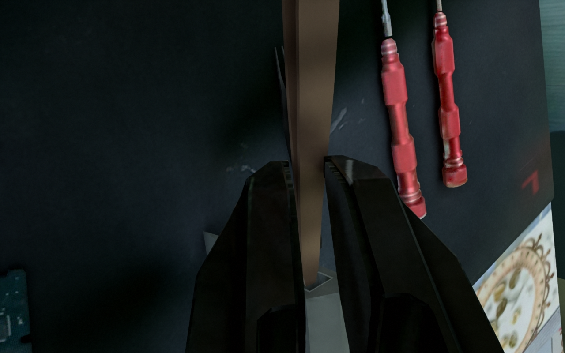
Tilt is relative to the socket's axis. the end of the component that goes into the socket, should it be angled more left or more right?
right

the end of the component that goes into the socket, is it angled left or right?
left

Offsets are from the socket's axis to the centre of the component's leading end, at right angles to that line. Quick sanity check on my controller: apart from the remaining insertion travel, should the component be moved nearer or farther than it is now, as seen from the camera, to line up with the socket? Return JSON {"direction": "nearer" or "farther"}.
{"direction": "farther"}

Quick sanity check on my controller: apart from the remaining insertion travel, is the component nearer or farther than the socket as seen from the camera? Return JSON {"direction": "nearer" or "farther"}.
{"direction": "nearer"}

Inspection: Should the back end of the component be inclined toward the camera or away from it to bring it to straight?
The back end should be inclined 17° away from the camera.

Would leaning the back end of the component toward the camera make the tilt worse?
Yes

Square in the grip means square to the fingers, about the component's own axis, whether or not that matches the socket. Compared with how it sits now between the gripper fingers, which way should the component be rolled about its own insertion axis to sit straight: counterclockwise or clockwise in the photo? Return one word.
clockwise

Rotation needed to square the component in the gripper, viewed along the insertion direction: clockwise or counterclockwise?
Clockwise

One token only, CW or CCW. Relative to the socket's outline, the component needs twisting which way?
CCW

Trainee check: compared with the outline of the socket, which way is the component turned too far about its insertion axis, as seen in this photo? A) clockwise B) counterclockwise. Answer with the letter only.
A

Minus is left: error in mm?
-1.7 mm

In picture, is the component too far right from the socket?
No

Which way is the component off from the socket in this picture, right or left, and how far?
Left, 1.7 mm
